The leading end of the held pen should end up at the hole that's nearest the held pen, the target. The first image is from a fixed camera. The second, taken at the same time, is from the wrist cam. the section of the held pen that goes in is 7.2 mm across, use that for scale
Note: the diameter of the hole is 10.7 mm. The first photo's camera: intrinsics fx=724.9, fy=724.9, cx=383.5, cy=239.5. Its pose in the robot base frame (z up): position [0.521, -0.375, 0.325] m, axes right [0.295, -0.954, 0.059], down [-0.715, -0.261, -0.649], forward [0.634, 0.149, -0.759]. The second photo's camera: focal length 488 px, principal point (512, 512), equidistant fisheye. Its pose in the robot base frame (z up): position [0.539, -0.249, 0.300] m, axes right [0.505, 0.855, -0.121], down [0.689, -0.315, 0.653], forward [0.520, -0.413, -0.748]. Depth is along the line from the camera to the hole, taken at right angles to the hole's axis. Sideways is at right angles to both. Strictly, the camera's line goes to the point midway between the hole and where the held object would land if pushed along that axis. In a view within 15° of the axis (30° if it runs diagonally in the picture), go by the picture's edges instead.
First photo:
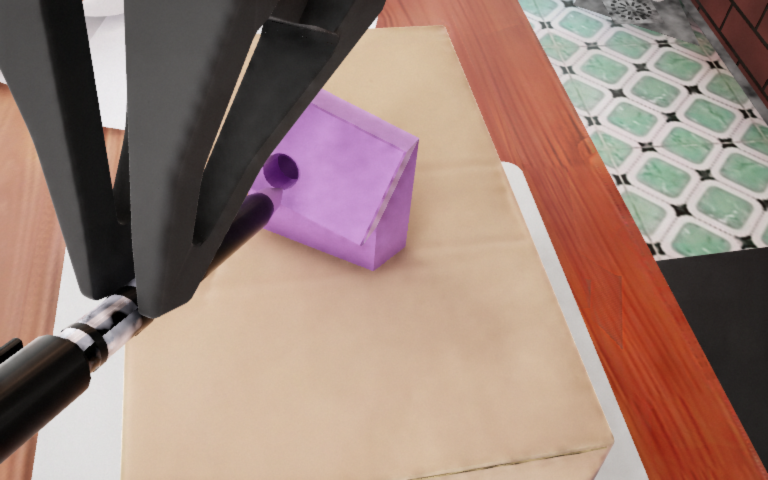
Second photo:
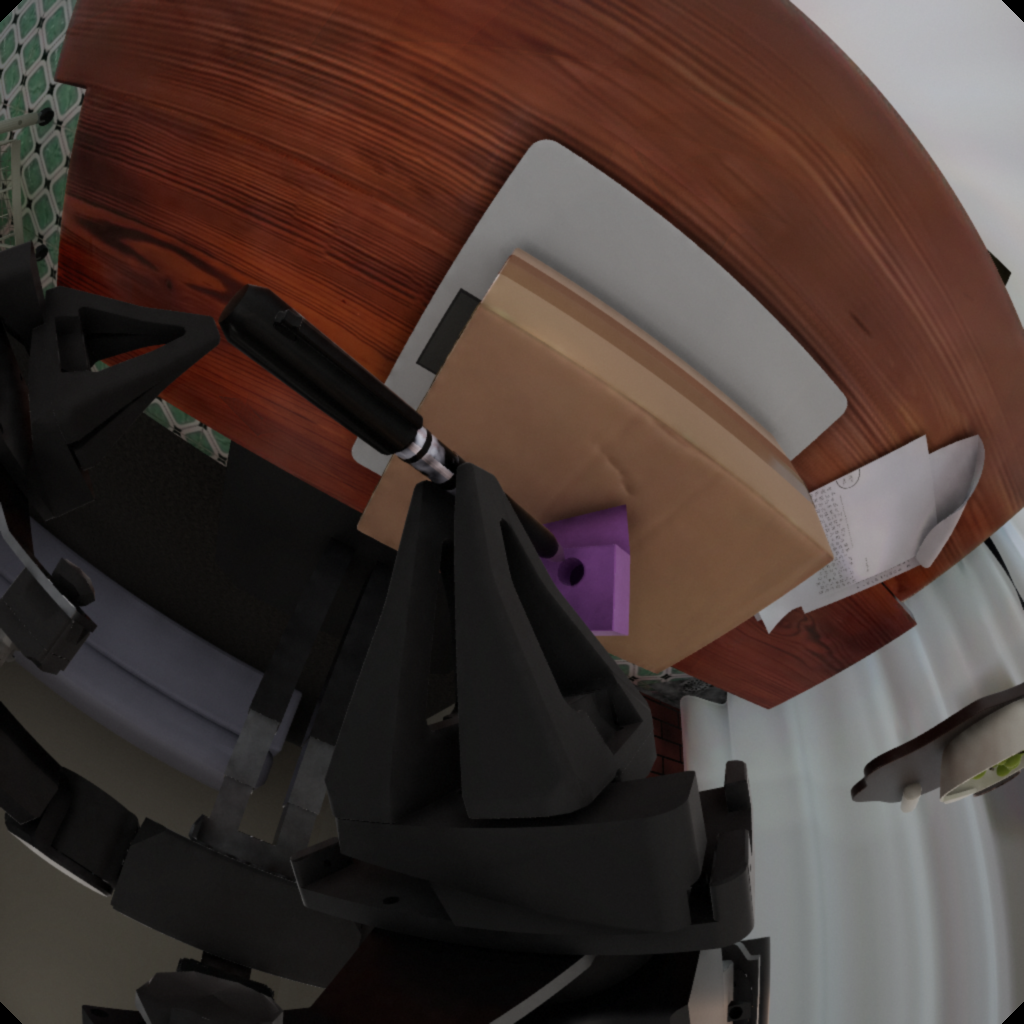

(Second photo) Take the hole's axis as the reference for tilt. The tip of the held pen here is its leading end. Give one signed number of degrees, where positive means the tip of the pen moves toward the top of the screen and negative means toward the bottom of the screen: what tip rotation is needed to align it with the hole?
4.3
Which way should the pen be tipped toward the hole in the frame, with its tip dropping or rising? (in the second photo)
rising
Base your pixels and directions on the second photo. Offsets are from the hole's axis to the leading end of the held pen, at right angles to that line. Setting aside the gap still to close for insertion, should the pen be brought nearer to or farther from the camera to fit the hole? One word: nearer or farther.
nearer
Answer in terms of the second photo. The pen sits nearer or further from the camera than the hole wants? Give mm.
Further, 4.2 mm.
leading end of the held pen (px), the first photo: (283, 188)
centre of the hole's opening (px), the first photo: (280, 171)
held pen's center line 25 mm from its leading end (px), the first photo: (243, 219)
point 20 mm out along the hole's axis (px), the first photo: (252, 190)
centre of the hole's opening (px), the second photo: (570, 571)
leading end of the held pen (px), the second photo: (564, 560)
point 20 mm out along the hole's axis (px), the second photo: (546, 559)
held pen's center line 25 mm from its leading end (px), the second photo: (535, 538)
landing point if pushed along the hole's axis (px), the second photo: (565, 560)
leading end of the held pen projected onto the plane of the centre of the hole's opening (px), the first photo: (283, 188)
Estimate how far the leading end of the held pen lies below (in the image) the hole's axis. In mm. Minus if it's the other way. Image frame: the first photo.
4.9
